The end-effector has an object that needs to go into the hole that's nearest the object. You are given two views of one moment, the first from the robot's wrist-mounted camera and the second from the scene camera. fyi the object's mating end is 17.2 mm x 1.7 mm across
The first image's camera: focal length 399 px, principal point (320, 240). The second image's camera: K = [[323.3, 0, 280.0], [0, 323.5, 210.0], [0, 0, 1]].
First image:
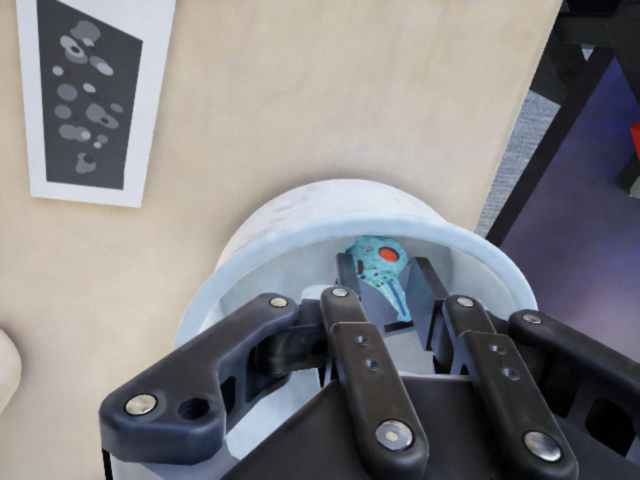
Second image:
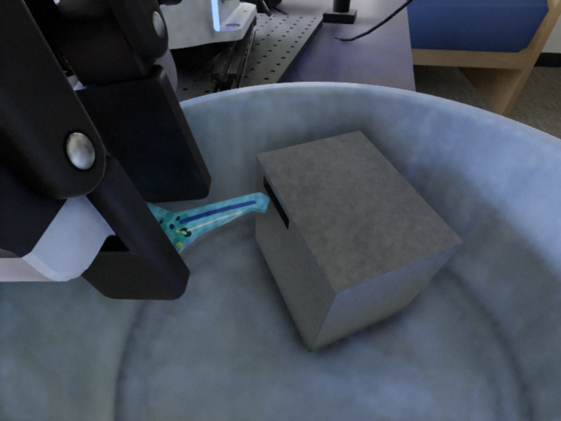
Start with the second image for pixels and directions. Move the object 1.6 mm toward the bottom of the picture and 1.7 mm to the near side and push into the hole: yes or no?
No. Tilt the object's tail end 2.2° toward the top of the picture and 7.3° to the far side, pivoting on its leading end. Then make that move, and slide it straight in.
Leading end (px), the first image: (409, 320)
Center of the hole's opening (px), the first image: (405, 324)
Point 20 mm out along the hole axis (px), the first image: (393, 293)
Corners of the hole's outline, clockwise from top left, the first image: (383, 325), (425, 315), (428, 322), (384, 333)
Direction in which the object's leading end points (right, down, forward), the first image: [0.46, 0.71, 0.53]
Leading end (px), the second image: (268, 198)
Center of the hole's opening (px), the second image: (275, 201)
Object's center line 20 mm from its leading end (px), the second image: (209, 217)
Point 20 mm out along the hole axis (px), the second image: (214, 218)
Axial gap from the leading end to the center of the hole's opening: 1.4 mm
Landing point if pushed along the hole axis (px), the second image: (272, 197)
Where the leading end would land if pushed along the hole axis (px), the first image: (410, 322)
